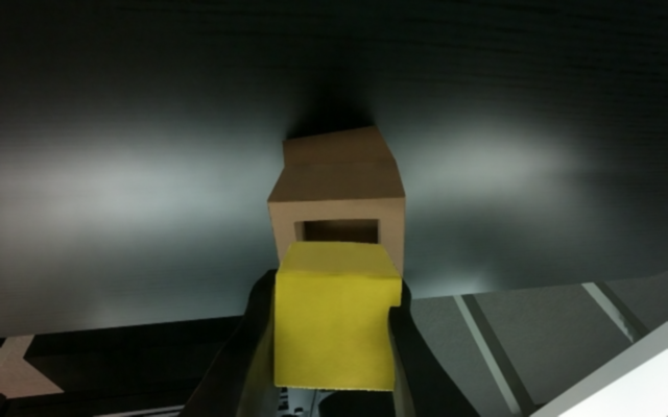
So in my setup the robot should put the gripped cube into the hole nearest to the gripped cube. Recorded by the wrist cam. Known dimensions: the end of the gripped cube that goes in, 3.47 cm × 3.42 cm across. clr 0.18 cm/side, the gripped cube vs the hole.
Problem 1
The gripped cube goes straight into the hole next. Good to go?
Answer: Not yet. Tilt the gripped cube's rear end 21° away from the viewer, pivoting on its leading end. Twist it 5° anticlockwise, as seen from its rear end. Shift the gripped cube 0.007 m away from the viewer. Then slide it straight in.
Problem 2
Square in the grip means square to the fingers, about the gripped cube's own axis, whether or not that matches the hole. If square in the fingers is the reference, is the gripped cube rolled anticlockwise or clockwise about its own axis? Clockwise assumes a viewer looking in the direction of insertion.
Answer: Clockwise
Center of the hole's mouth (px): x=339, y=254
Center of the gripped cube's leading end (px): x=335, y=284
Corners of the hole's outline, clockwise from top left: x=292, y=220, x=380, y=217, x=380, y=284, x=303, y=285
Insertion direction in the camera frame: [0.06, -0.49, 0.87]
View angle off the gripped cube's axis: 22°
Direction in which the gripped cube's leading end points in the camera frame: [0.02, -0.16, 0.99]
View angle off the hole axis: 38°
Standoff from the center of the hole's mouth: 0.028 m
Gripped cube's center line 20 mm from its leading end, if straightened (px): x=332, y=327
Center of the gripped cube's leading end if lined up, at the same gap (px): x=335, y=298
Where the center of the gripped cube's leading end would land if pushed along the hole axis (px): x=339, y=242
